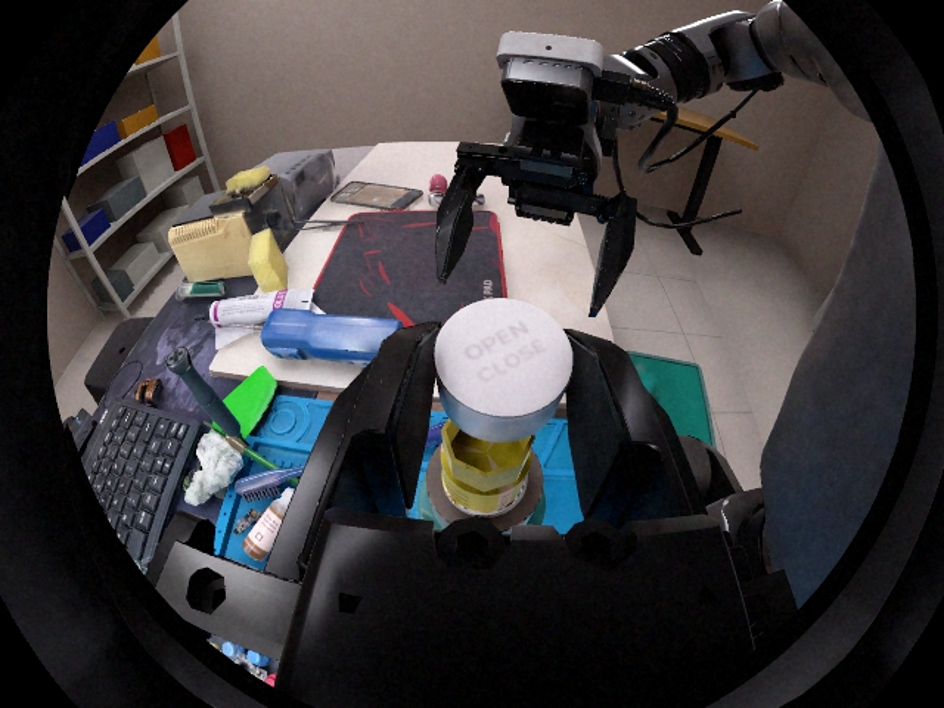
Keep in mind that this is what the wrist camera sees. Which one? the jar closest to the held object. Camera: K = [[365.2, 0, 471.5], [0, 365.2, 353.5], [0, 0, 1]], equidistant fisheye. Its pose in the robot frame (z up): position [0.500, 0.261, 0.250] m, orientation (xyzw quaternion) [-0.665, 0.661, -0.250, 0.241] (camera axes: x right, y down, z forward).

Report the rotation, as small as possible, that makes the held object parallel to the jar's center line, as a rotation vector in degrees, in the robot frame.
[1, 9, 0]
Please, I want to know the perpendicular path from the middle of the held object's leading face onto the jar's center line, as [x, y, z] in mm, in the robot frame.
[-3.9, 2.2, 0.0]
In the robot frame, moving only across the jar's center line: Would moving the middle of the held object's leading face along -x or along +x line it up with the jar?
-x
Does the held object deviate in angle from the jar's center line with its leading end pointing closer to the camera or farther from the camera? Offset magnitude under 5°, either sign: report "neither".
farther
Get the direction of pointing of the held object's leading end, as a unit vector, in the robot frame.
[0.15, -0.01, -0.99]
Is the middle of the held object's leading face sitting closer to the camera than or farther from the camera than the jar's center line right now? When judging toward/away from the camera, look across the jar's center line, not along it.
farther
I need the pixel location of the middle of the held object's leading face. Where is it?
x=499, y=384
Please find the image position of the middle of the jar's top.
x=488, y=433
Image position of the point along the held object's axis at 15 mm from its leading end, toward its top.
x=503, y=355
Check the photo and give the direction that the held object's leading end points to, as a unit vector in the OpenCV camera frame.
[0.00, 0.53, 0.85]
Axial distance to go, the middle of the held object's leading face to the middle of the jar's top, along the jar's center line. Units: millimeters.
21.7 mm
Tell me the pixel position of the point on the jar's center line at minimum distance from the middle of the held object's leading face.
x=492, y=395
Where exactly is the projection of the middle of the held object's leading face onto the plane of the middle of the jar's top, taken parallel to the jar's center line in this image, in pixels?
x=494, y=422
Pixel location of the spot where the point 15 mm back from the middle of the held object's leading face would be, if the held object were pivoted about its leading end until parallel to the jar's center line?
x=504, y=348
